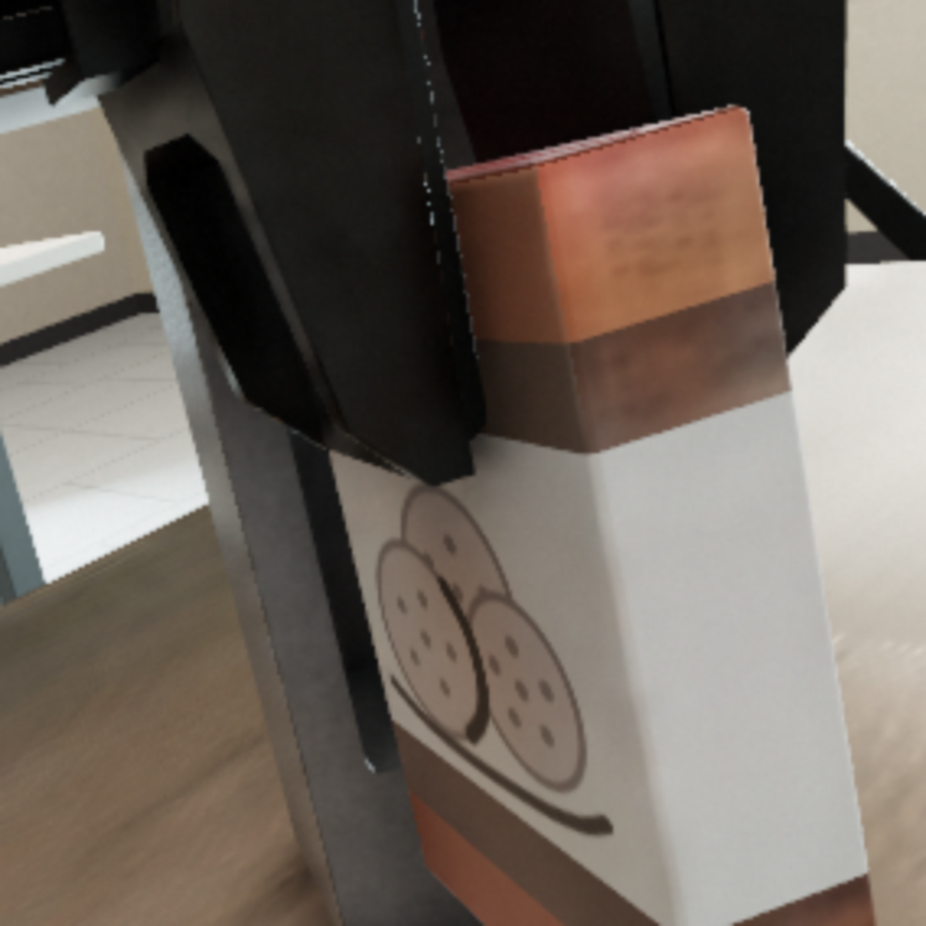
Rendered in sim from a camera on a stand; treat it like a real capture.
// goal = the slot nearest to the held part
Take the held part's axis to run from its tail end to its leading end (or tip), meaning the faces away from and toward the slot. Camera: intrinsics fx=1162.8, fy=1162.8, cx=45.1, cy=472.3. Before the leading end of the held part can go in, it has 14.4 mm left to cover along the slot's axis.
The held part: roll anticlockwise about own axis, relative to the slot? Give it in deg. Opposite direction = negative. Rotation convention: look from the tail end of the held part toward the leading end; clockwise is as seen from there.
-1

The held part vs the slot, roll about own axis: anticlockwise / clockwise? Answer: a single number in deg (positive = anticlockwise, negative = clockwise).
-1

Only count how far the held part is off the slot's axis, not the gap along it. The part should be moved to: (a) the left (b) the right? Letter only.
a

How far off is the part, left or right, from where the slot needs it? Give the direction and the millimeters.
0.9 mm right

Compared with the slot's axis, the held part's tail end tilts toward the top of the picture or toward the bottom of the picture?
up

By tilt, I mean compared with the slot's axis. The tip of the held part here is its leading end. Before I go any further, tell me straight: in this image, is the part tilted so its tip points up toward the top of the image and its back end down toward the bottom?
No

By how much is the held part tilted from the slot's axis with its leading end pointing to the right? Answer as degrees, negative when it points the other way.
-7

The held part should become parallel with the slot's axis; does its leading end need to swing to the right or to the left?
right

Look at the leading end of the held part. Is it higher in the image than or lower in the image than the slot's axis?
lower

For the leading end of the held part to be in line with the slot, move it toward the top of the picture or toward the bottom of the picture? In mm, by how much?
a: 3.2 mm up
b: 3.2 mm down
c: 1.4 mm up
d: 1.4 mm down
a

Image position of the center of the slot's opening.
[371, 481]

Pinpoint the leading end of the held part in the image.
[419, 544]

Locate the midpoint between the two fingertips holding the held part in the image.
[514, 423]

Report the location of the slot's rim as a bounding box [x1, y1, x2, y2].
[228, 139, 496, 776]

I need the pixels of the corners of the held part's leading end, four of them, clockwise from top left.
[271, 218], [412, 178], [550, 832], [426, 876]

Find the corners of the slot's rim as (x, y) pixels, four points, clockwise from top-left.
[228, 182], [375, 139], [496, 741], [368, 776]

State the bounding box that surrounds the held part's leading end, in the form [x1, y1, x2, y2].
[271, 178, 550, 876]

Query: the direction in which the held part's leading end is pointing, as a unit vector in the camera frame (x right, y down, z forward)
[-0.16, -0.14, 0.98]

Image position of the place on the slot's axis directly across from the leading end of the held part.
[413, 515]

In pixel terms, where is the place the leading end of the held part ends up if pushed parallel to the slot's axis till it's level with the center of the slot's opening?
[377, 506]
